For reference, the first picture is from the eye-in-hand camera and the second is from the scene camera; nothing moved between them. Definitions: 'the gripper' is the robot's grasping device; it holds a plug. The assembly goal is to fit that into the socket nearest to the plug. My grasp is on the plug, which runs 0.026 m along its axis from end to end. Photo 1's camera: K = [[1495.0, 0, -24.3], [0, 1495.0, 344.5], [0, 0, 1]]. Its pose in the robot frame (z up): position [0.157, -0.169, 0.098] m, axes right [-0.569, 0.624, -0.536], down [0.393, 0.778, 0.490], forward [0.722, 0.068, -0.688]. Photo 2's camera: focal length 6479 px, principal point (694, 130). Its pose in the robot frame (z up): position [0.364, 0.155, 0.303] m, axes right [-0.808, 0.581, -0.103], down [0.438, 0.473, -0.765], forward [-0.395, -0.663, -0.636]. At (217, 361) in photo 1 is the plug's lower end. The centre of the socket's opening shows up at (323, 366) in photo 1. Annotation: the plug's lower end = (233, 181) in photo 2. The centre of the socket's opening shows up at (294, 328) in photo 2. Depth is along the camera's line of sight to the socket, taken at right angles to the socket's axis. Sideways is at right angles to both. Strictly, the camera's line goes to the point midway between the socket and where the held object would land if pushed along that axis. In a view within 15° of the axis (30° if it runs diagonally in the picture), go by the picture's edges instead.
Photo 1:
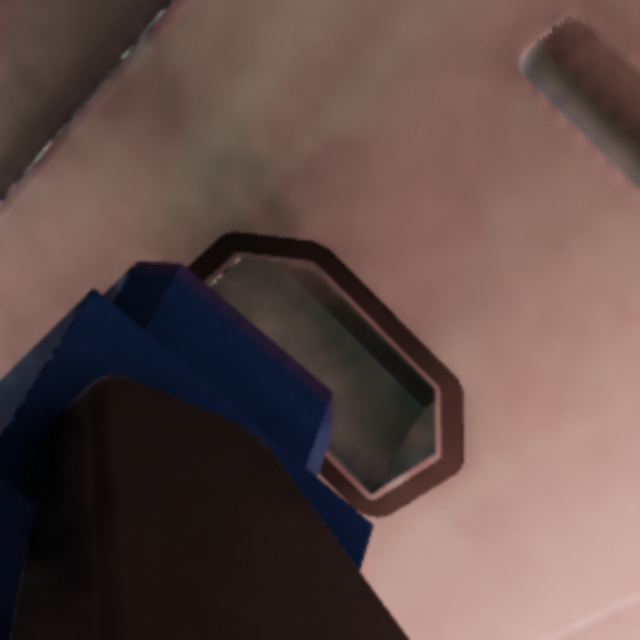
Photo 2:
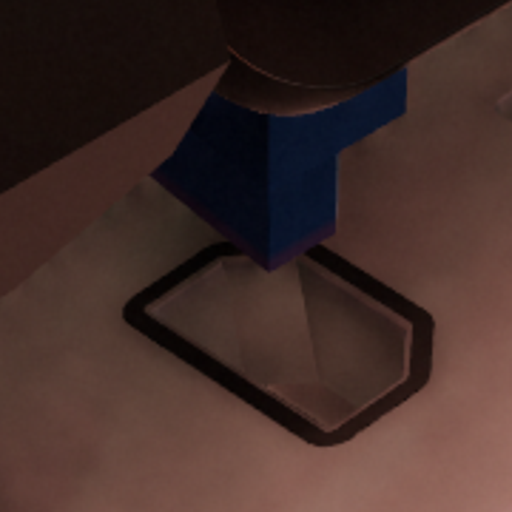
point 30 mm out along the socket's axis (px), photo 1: (117, 639)
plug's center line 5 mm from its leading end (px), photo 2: (233, 127)
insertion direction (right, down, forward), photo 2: [0.10, 0.76, 0.64]
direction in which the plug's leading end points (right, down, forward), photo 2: [-0.05, 0.73, 0.68]
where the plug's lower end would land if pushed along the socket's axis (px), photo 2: (253, 282)
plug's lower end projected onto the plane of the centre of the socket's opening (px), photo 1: (274, 295)
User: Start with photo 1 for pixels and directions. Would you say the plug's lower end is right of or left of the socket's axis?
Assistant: left
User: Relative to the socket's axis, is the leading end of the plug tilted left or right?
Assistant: left
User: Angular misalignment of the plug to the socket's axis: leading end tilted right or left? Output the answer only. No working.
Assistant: left
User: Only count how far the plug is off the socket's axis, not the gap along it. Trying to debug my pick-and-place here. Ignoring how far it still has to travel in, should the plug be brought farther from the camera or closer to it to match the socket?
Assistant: Farther
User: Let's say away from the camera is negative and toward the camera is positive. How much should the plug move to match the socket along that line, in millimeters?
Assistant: -2 mm
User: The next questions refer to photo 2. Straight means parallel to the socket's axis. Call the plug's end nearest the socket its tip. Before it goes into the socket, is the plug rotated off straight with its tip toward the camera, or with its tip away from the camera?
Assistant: It's rotated with its tip away from the camera.
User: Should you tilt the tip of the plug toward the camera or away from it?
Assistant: toward
